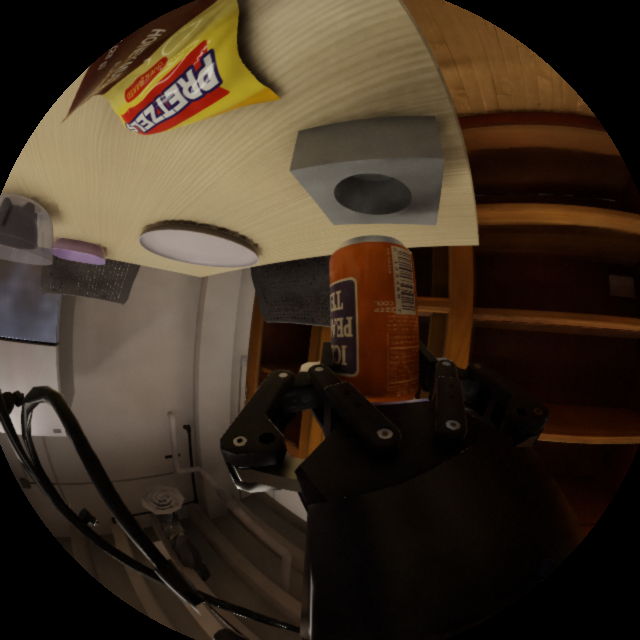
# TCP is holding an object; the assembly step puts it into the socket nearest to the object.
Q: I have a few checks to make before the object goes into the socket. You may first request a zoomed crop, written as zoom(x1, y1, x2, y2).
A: zoom(220, 170, 530, 480)
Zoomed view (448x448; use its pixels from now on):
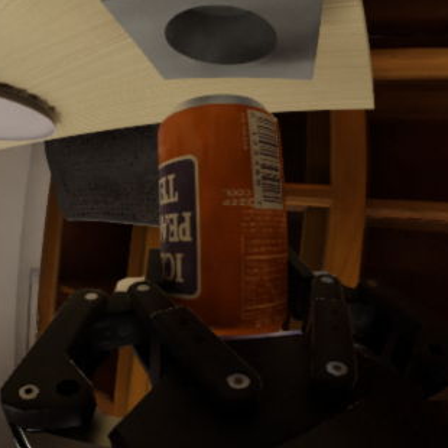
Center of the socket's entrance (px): (220, 38)
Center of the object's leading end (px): (217, 113)
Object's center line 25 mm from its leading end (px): (220, 163)
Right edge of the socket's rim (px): (276, 44)
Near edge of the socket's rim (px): (221, 5)
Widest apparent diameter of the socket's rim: 113 px
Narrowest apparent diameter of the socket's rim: 59 px
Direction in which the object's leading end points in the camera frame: [-0.01, -1.00, 0.08]
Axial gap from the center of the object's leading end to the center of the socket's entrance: 42.5 mm
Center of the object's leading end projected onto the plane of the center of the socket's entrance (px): (220, 39)
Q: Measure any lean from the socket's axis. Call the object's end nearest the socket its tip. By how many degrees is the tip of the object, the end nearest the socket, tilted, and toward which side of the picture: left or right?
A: 7.4° to the left
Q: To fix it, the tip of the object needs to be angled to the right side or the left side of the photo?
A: It needs to be angled to the right side.
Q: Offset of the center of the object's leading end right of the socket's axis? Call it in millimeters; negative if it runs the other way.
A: -0.1
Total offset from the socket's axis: 0.9 mm
